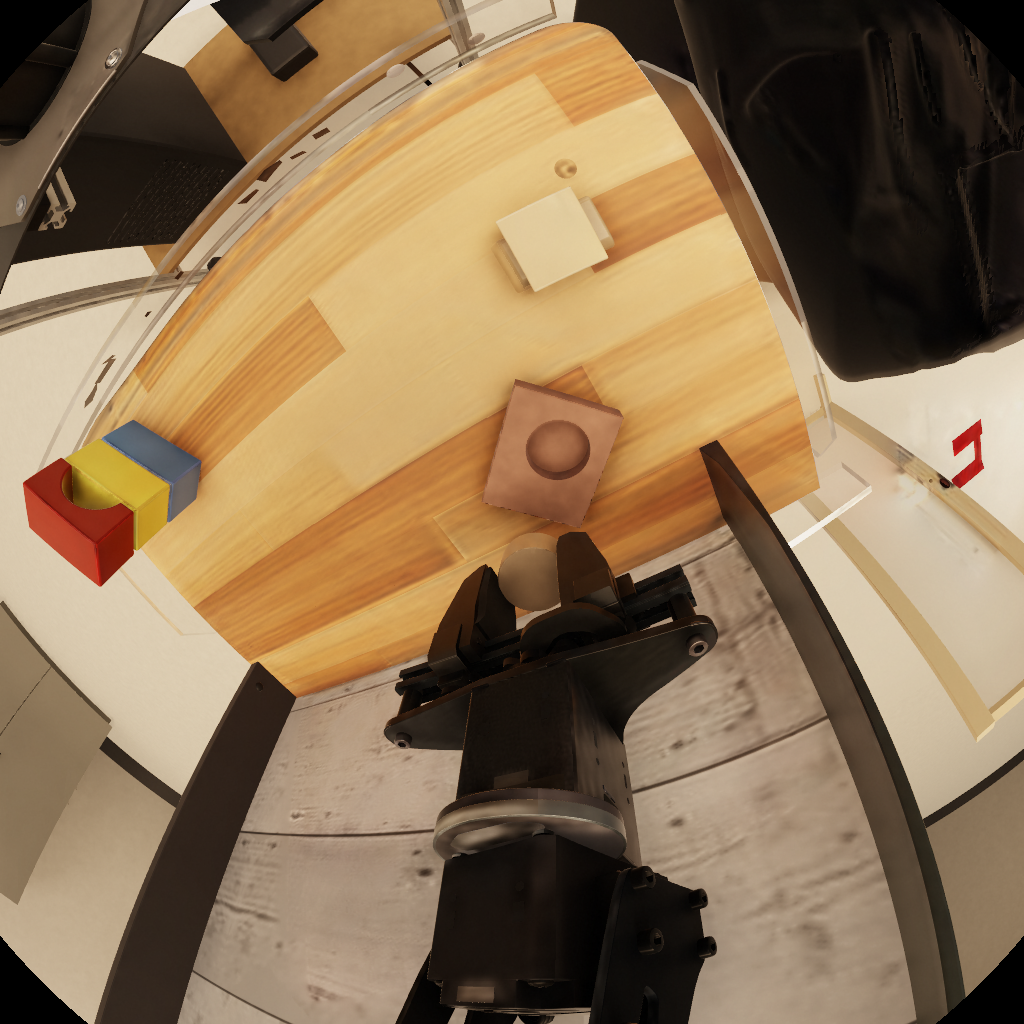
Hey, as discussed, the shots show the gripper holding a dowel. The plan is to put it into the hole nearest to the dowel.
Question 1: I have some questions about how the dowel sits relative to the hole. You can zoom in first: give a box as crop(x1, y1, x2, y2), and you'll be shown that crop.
crop(350, 390, 640, 680)
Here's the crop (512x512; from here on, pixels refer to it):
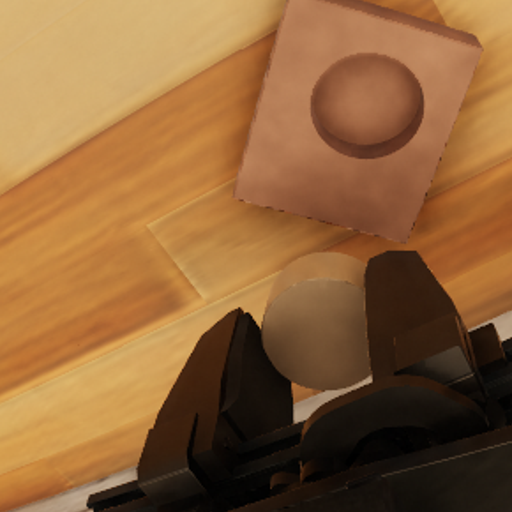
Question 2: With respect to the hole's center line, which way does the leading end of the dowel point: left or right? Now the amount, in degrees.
2.0 deg right
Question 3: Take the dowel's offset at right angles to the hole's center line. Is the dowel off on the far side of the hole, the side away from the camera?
Yes
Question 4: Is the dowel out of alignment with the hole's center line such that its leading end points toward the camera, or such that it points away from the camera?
Away
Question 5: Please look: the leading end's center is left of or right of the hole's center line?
Left
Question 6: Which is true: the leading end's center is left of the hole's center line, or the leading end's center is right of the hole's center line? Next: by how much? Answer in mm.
11 mm left
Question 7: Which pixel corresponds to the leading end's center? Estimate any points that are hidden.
(328, 306)
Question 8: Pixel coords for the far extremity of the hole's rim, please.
(369, 159)
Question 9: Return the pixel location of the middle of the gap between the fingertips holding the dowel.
(325, 315)
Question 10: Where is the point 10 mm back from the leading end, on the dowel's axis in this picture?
(326, 327)
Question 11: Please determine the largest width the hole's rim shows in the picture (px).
114
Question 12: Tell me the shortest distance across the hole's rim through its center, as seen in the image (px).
105
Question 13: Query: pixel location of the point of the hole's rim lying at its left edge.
(310, 110)
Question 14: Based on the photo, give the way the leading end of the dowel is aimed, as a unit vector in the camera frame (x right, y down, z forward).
[0.09, -0.34, 0.94]
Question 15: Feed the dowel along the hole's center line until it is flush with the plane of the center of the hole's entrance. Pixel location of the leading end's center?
(328, 229)
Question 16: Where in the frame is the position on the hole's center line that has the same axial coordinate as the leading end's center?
(374, 169)
